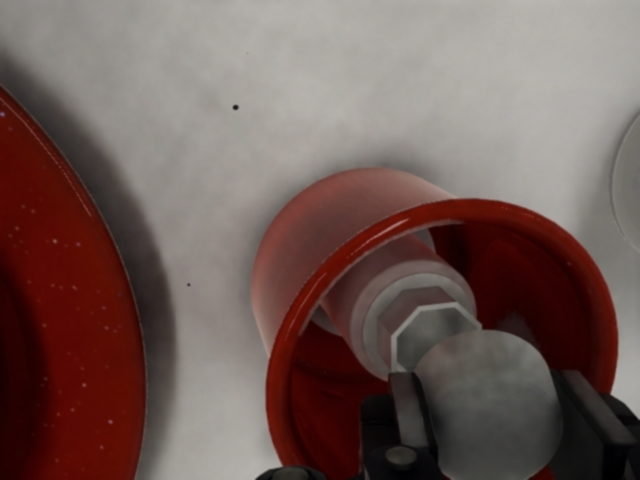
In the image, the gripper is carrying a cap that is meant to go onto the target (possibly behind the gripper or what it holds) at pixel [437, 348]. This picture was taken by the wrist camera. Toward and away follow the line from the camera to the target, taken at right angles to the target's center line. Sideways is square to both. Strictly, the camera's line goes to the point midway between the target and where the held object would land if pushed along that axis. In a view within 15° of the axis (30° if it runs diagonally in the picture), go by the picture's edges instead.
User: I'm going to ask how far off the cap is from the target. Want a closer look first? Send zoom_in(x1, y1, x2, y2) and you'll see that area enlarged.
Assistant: zoom_in(330, 230, 580, 480)
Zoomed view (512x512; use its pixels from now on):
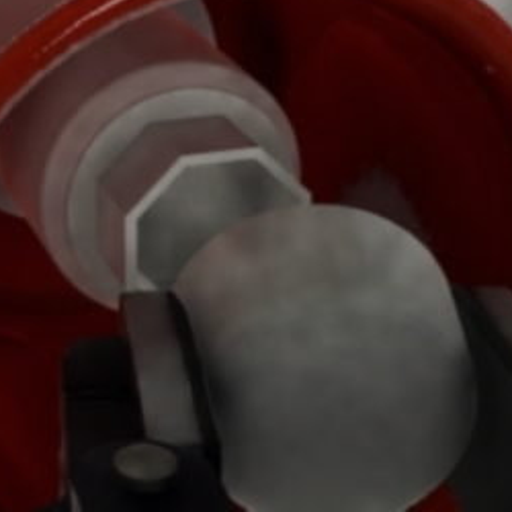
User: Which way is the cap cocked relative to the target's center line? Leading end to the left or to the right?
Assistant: Right
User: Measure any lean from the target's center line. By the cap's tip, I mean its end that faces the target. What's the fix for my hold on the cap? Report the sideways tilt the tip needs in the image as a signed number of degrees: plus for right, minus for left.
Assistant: -14.7°
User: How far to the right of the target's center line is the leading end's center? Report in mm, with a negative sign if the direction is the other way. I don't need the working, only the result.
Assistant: +0.5
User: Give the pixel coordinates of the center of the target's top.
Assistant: (220, 243)
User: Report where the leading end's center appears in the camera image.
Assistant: (306, 331)
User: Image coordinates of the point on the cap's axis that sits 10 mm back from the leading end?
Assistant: (324, 387)
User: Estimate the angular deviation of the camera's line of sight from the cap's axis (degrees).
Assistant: 36.0
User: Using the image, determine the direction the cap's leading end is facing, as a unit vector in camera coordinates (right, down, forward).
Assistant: [0.02, -0.39, 0.92]
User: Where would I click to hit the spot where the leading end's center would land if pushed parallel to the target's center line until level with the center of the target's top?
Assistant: (223, 240)
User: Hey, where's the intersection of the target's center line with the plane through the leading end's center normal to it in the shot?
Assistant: (303, 334)
